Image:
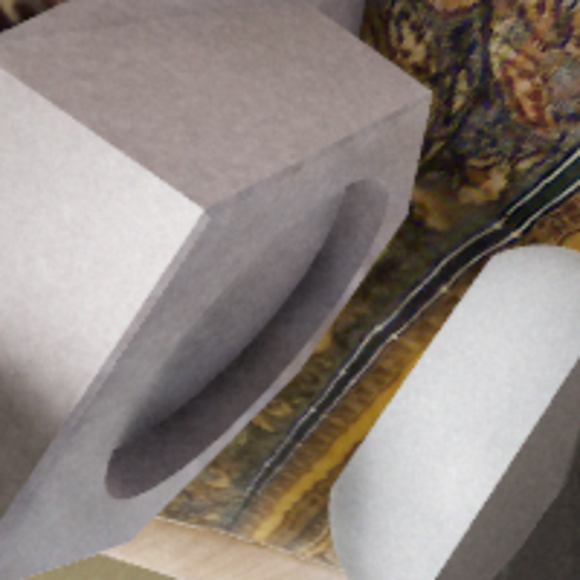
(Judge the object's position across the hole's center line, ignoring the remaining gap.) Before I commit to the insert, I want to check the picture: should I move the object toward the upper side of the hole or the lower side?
Move it toward the lower side in the picture.

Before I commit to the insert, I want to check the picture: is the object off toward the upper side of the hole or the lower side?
It's off toward the upper side in the picture.

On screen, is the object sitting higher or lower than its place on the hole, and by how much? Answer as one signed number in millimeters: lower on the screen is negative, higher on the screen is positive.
+9 mm

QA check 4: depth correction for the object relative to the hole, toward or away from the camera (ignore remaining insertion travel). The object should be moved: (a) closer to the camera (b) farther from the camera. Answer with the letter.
b

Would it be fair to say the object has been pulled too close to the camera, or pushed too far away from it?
pulled

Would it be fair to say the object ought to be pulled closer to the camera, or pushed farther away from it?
pushed
